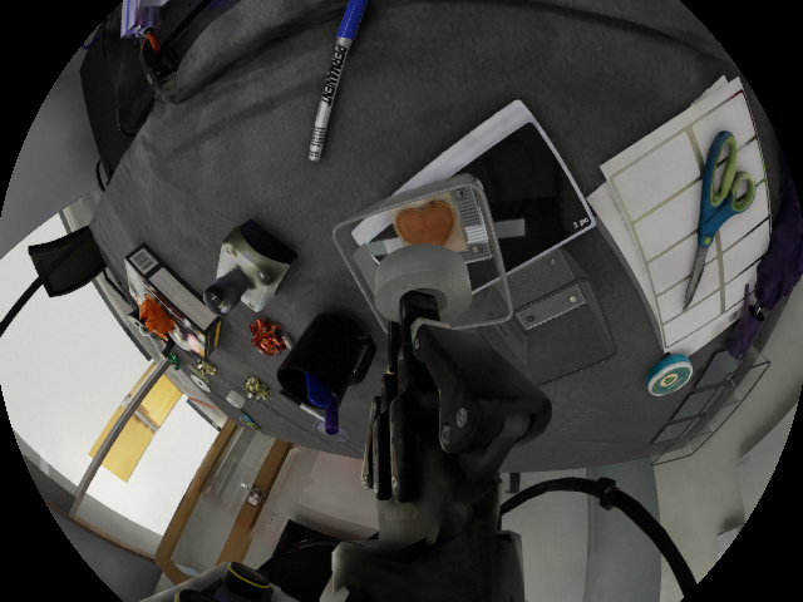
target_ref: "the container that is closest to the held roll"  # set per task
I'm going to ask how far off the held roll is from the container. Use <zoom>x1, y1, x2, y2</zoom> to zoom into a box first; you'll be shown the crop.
<zoom>270, 70, 630, 430</zoom>
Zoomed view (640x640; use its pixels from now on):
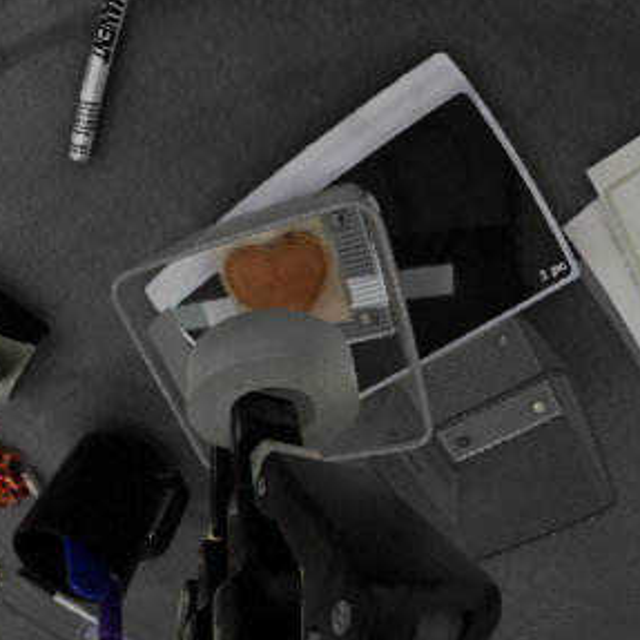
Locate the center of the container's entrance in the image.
[275, 364]
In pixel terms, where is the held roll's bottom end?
[270, 366]
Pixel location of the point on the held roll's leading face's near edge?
[295, 309]
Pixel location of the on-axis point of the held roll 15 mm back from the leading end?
[272, 403]
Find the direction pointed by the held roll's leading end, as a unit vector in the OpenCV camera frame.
[-0.01, -0.83, 0.56]
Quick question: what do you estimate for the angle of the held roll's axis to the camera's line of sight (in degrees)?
51°
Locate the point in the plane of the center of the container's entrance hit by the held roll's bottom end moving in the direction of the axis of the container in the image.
[276, 348]
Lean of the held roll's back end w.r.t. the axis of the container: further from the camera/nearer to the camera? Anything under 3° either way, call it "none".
further
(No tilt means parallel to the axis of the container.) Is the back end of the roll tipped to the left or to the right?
right
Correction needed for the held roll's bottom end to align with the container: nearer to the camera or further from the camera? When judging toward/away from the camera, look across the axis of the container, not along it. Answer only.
further
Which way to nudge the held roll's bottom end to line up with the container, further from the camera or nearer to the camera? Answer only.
further
